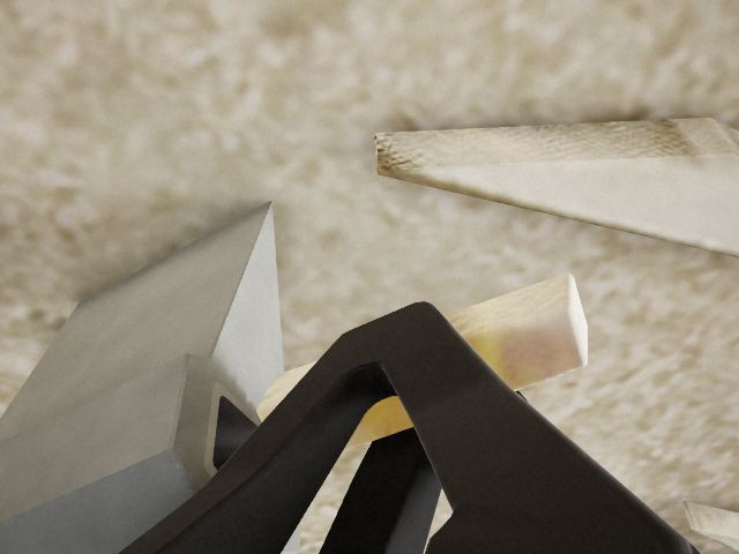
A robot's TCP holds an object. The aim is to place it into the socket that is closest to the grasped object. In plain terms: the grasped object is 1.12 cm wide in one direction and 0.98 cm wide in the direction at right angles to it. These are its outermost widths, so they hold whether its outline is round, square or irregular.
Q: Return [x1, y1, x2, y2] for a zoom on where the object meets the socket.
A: [140, 134, 560, 554]
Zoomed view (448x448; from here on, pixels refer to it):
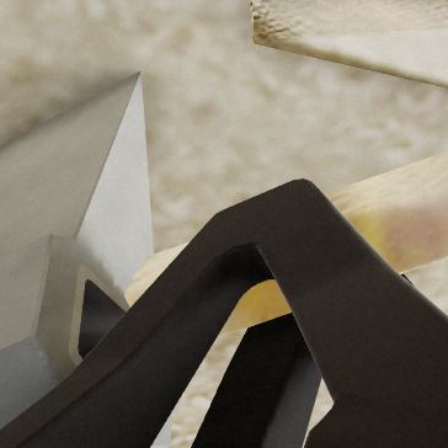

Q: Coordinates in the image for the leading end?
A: (149, 307)

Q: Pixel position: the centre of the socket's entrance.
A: (113, 340)

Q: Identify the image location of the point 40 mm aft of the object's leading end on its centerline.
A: (418, 214)

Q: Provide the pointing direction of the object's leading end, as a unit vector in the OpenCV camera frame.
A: [-0.85, 0.35, 0.40]

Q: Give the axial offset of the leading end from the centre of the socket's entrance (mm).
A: 5 mm

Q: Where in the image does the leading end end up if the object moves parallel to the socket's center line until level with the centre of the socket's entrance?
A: (119, 320)

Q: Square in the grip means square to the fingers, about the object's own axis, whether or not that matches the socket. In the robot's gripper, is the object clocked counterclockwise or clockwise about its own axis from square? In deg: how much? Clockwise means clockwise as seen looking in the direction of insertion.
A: Clockwise, 9.6 degrees

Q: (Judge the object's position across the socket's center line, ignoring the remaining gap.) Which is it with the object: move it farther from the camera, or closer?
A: Move it closer to the camera, 3 mm.

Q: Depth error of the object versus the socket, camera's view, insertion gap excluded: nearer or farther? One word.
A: farther

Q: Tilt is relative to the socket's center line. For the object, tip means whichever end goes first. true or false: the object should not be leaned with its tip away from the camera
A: true

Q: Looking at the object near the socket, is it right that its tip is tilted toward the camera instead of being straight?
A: No

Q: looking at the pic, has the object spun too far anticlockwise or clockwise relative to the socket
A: clockwise

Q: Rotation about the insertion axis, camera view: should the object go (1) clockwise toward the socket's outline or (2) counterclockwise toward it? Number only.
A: 2

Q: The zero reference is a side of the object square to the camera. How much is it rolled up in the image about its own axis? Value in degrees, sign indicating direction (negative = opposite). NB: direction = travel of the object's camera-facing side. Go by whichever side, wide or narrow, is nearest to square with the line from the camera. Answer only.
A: -25.1

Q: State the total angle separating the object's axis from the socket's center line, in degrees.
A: 5.9 degrees
